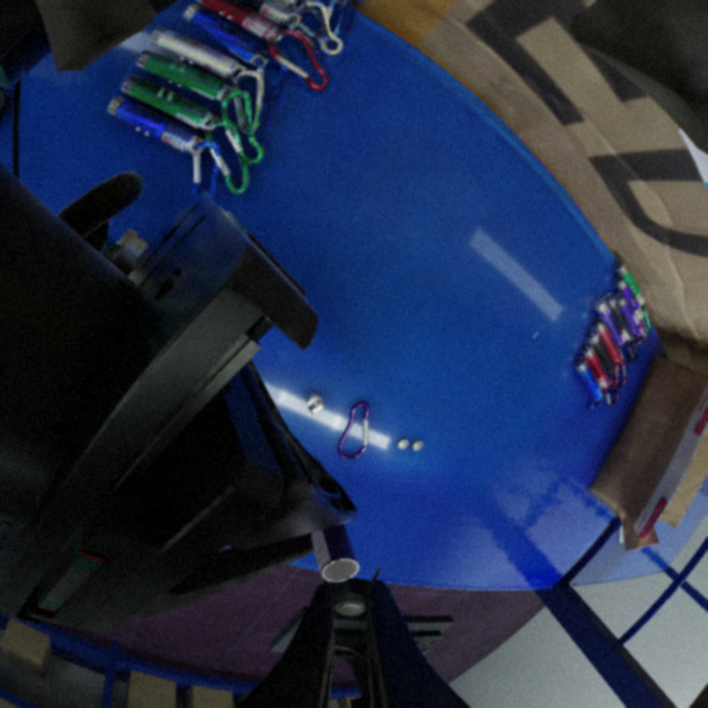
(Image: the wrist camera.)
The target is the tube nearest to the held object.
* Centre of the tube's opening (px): (340, 570)
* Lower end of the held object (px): (350, 600)
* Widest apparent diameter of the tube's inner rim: 34 px
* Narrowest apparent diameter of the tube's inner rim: 19 px
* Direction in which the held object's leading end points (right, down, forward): [0.01, -0.27, 0.96]
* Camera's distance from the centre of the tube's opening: 11.9 cm
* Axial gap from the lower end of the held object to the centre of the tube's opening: 13 mm
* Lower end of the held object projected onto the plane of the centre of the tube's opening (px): (340, 567)

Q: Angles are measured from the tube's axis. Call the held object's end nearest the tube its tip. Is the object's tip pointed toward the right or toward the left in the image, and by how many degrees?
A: Toward the right, 14°

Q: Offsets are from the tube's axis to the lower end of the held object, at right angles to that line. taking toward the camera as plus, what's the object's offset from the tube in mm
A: +1 mm

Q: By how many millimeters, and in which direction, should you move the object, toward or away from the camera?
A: 1 mm away from the camera
